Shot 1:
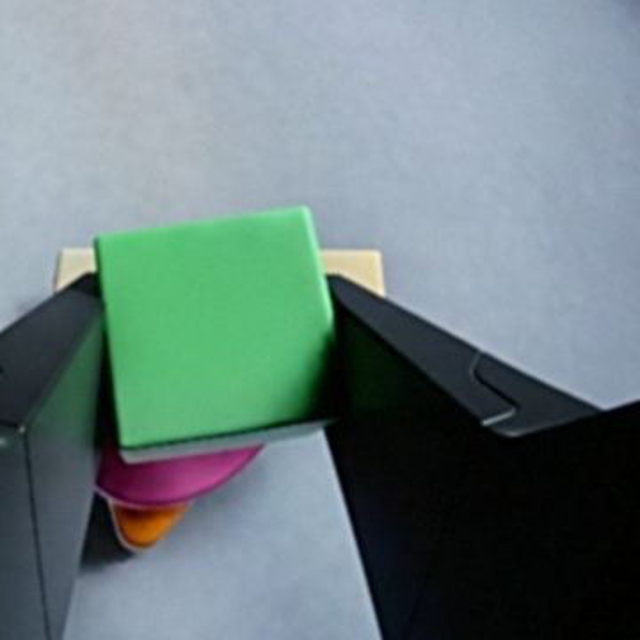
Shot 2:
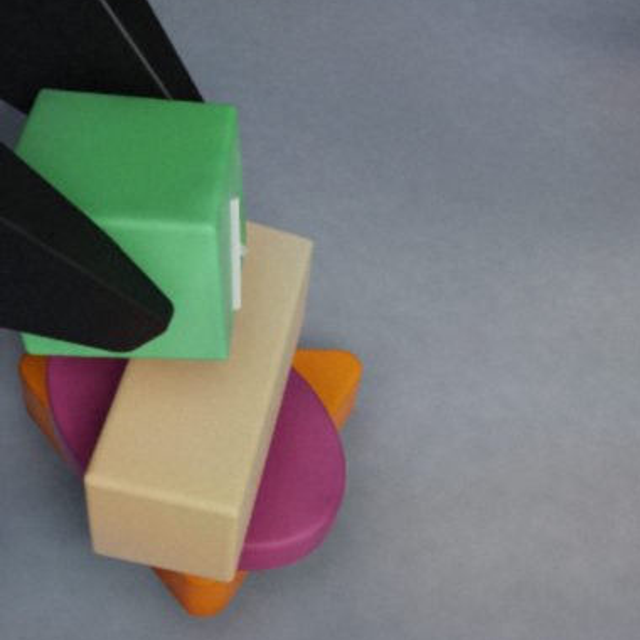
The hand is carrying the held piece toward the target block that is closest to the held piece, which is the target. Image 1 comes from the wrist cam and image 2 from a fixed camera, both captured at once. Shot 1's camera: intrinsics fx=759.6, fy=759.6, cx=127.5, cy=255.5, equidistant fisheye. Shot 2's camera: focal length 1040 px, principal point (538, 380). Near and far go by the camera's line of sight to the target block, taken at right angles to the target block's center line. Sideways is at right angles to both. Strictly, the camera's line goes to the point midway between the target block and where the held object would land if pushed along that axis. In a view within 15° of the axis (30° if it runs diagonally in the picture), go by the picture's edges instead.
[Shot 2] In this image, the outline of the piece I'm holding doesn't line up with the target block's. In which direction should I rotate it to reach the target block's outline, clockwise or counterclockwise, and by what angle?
Clockwise, 7°.

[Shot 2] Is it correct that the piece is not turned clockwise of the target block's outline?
Yes

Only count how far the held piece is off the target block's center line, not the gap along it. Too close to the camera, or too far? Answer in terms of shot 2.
Too far.

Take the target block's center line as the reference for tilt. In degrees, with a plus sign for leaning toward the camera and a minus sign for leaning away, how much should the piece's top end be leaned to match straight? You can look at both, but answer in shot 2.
+5°

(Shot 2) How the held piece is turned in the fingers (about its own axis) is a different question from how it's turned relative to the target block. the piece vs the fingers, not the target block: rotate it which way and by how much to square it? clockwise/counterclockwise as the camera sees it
clockwise, 8°

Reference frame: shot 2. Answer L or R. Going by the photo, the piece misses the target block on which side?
L

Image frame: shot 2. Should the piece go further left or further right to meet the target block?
right

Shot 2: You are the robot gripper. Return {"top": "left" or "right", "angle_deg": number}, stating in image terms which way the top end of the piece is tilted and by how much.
{"top": "left", "angle_deg": 6}
